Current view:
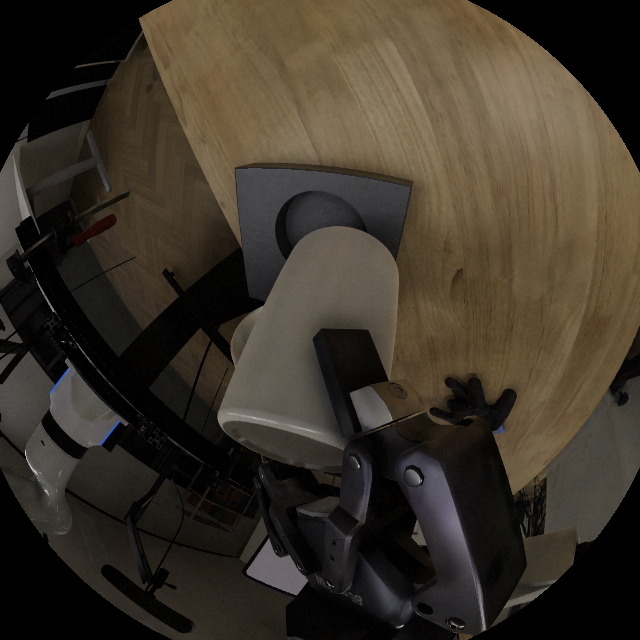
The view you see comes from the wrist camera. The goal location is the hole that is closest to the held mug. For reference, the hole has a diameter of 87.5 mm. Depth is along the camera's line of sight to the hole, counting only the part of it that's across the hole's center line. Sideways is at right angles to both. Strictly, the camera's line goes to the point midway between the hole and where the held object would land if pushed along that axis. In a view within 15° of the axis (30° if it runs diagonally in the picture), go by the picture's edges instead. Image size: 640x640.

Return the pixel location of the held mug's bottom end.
(342, 277)

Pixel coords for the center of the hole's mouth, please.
(318, 239)

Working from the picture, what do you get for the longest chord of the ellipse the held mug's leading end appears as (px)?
111 px

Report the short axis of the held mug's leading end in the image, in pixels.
91 px

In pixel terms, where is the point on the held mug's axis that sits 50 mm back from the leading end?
(329, 323)

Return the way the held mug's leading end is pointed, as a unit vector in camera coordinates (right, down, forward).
[0.22, -0.68, 0.70]

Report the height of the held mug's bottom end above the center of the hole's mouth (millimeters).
32 mm

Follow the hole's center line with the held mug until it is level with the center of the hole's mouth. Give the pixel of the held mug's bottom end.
(353, 259)

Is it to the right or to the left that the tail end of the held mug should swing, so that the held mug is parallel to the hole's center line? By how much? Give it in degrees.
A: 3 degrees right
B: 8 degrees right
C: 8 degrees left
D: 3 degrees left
C

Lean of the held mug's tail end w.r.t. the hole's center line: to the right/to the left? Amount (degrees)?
right, 8 degrees

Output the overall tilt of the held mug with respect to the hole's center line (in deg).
9 degrees
